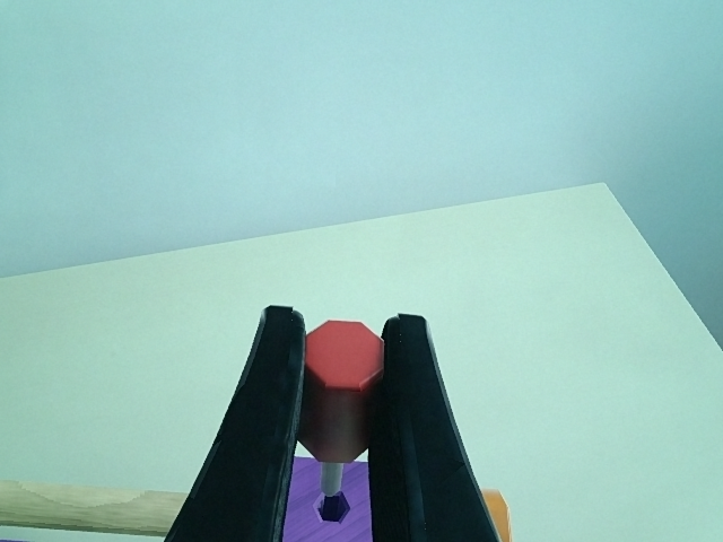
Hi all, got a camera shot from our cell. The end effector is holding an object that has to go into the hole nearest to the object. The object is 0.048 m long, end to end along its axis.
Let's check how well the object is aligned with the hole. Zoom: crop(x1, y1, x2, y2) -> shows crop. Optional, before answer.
crop(250, 382, 410, 542)
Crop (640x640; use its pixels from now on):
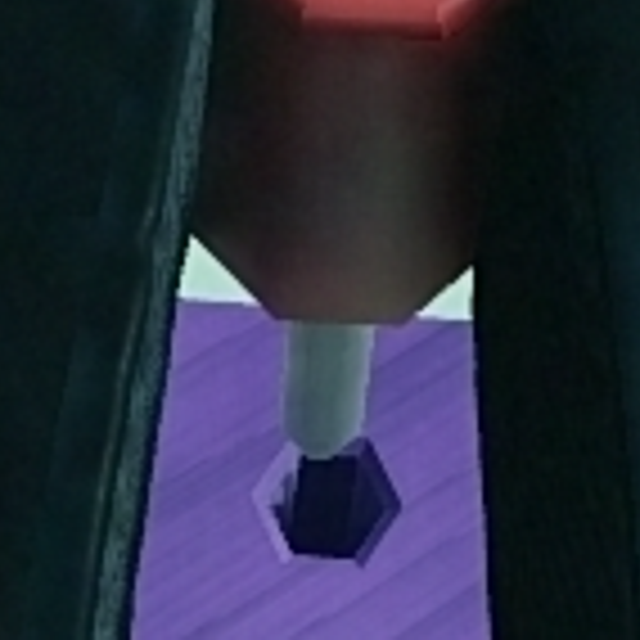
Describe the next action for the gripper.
Tilt the object's upper end 3.8° to the near side, pivoting on its leading end. Shift the object 0.9 mm right and 1.8 mm to the far side. Then push it straight in.
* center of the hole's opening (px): [326, 499]
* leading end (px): [318, 441]
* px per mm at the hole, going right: 18.5
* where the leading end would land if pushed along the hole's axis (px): [305, 529]
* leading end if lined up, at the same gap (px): [340, 410]
